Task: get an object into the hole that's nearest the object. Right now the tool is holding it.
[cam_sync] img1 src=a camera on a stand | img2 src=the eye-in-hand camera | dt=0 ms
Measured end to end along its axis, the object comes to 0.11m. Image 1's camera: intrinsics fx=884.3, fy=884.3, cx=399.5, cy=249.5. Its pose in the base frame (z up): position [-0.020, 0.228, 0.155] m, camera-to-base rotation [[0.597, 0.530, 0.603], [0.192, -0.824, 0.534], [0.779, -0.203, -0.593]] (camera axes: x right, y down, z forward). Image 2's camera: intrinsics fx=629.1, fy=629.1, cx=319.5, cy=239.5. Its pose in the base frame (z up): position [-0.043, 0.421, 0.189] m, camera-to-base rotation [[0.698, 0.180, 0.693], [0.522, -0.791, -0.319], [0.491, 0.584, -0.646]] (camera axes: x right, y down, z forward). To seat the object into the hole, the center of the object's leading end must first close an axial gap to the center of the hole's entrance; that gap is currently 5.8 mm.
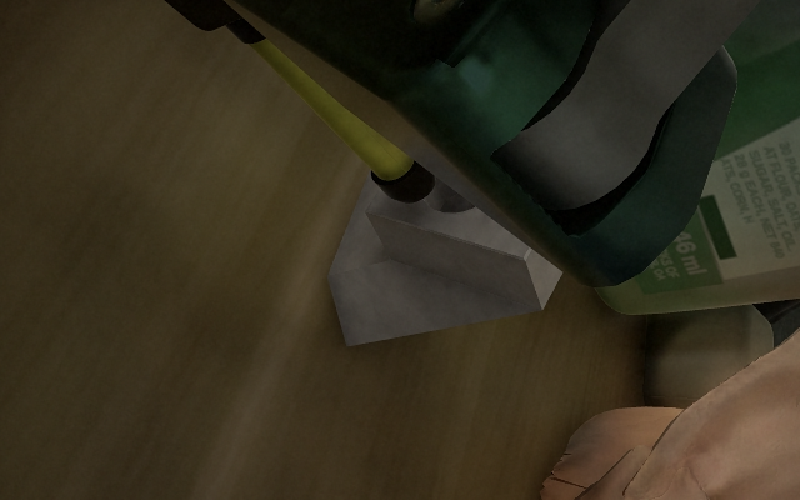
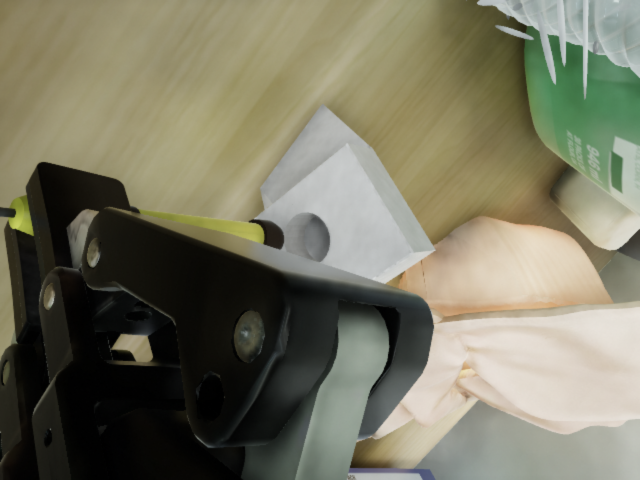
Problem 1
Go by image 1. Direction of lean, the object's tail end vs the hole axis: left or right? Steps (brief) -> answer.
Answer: Leading end at (415, 186)
10 mm back along its center line: (393, 158)
If it were straight, that would be at (401, 157)
The difference has a component of 7.3 px left
At about 4.67 px/mm, that's 7.3 / 4.67 = 1.6 mm
Its tail end leans asin(1.6 / 10) = 9° that way, so its leading end points right
=> Left
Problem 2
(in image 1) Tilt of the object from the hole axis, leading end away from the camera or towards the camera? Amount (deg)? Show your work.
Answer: If it were straight, the object would be seen about 43° from end-on
It's seen about 50° from end-on
Its tail end leans 50 - 43 = 7° away from the camera, so its leading end points towards the camera
=> 7 degrees towards
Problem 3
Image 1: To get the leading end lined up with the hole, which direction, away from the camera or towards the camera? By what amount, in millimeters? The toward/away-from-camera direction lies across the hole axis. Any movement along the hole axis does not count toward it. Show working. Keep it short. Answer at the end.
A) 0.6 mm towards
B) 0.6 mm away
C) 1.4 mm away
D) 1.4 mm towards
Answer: Image 1: leading end at (415, 186), hole at (459, 181)
Image 2: leading end at (273, 239), hole at (306, 239)
Let g be the gap along the axis, d the offset away from image 1's camera, and s the offset to the right in image 1
s ≈ -9.6 mm
In image 1 it looks 2.6 mm out along the axis: 0.67 g + 0.74 d + 0.03 s = 2.6
In image 2 it looks -0.6 mm across the axis (down is positive): -0.98 d + 0.21 s = -0.6
Solving: g = 5.9 mm, d = -1.4 mm
=> C
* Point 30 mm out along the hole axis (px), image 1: (422, 88)
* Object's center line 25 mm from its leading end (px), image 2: (218, 230)
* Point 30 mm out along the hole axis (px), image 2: (254, 241)
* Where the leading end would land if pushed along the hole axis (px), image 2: (282, 238)
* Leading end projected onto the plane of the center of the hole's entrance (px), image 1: (422, 202)
